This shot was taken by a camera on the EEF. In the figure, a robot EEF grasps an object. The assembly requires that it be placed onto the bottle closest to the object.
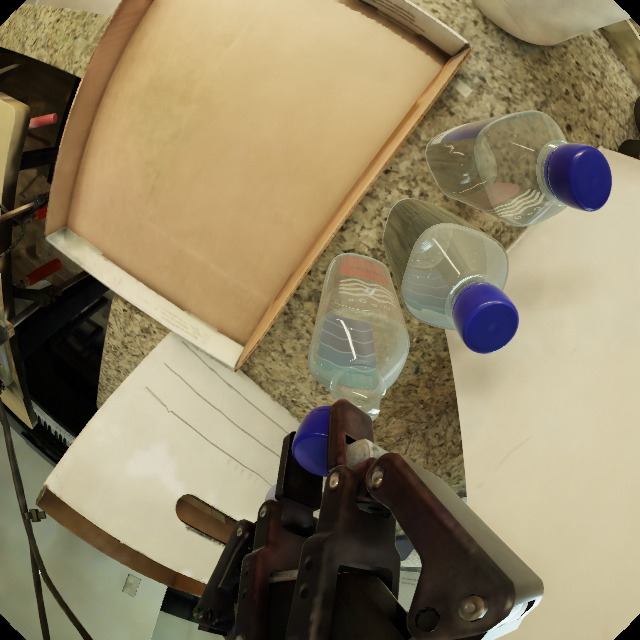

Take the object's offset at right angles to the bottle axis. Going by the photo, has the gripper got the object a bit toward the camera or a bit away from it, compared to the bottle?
A bit toward the camera, 3 mm.
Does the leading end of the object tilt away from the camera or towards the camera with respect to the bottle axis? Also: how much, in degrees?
away, 10°
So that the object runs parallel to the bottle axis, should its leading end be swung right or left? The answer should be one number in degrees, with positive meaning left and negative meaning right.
+7
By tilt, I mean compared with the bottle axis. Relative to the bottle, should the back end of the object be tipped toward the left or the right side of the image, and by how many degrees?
Toward the right side, 7 degrees
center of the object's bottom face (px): [331, 427]
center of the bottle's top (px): [358, 411]
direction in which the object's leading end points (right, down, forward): [0.22, -0.34, 0.91]
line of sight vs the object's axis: 42°
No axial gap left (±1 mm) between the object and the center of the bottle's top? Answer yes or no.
no
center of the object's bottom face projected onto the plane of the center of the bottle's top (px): [333, 406]
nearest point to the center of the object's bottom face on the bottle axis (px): [358, 432]
